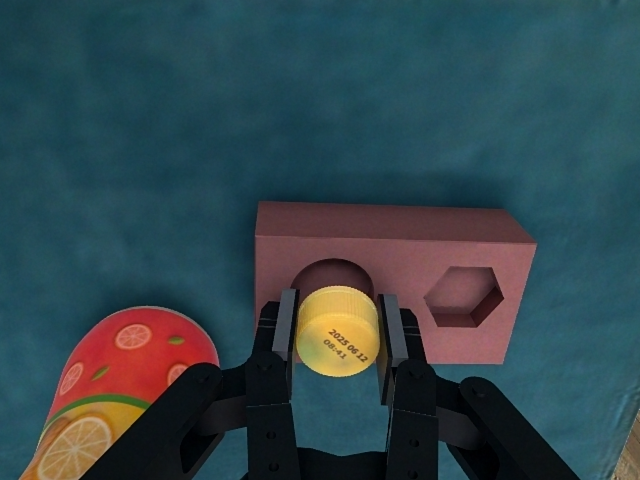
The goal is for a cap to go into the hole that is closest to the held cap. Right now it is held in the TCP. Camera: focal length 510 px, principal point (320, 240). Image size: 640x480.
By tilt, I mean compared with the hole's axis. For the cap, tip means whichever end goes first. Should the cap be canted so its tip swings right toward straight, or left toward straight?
Left
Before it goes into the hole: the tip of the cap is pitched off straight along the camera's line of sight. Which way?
Toward the lens
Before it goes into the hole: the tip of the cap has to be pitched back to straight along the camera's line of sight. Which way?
Away from the lens
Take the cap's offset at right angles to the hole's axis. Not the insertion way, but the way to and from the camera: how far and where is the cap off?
2.0 mm too far from the camera
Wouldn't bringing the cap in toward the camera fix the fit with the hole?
Yes
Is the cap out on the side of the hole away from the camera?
Yes
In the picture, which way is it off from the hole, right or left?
right
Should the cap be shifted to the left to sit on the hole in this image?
Yes
